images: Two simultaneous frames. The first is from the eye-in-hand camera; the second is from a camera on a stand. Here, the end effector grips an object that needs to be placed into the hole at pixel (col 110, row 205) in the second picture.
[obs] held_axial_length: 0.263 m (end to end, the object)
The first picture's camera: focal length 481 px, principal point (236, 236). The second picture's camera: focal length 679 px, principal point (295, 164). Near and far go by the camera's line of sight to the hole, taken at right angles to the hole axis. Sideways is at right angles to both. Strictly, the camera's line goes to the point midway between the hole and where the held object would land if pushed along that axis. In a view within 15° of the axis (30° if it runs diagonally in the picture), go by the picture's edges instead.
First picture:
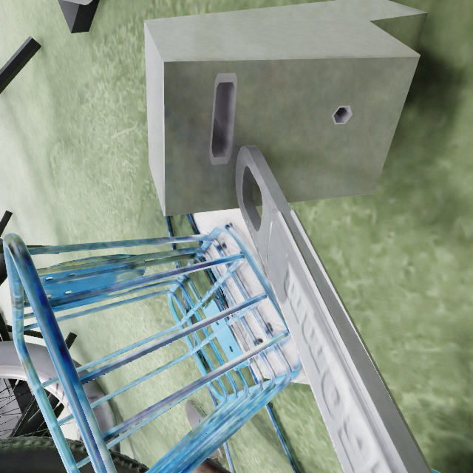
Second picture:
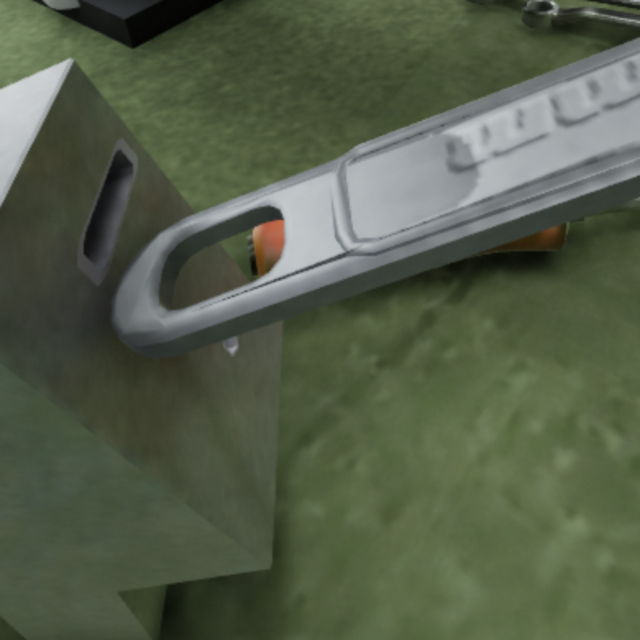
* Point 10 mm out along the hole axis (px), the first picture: (231, 137)
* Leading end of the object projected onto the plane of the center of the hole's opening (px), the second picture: (115, 305)
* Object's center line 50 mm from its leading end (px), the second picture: (416, 196)
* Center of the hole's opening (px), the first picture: (223, 121)
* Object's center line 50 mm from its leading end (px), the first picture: (288, 265)
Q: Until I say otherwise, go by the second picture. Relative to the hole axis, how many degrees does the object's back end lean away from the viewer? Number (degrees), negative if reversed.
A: -1
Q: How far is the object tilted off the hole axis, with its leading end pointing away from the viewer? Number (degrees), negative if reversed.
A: 1
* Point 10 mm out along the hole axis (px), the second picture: (160, 187)
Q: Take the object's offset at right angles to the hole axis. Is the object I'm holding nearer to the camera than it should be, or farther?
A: It's nearer than it should be.
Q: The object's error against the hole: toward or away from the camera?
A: Toward
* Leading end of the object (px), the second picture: (118, 304)
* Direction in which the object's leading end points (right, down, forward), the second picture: [-0.88, 0.36, 0.31]
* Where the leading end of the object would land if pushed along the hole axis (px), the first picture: (240, 163)
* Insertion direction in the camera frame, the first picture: [-0.28, -0.64, 0.72]
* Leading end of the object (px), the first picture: (241, 164)
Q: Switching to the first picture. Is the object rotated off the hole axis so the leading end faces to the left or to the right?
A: Right
